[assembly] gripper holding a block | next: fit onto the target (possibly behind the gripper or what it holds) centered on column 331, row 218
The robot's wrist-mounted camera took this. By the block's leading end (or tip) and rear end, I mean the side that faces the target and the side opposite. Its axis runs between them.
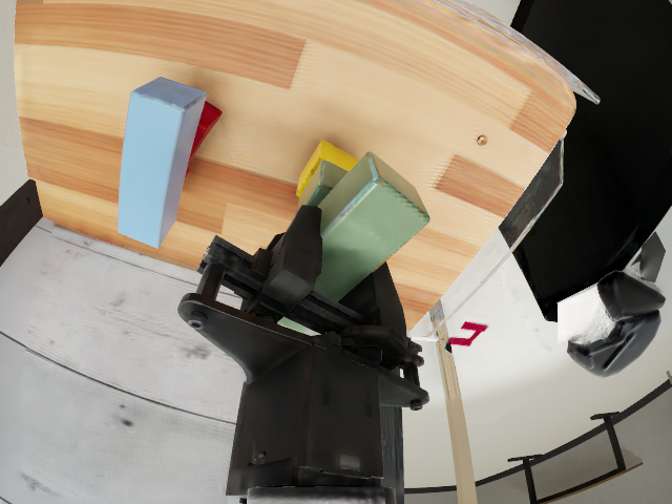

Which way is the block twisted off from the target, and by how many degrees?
Clockwise, 13.5°
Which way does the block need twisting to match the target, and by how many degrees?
Counterclockwise, 13.5°
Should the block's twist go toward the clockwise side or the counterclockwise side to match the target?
counterclockwise
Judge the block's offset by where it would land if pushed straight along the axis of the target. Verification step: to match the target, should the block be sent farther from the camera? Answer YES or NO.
NO
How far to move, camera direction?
4.3 mm toward the camera.
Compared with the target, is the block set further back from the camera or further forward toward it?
Further back
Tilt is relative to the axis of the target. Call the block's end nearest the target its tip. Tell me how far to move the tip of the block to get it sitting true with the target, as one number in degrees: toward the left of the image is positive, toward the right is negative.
-3.3°
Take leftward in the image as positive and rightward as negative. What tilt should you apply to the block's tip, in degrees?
-3.3°
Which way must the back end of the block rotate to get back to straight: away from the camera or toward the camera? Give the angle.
Away from the camera, 3.7°
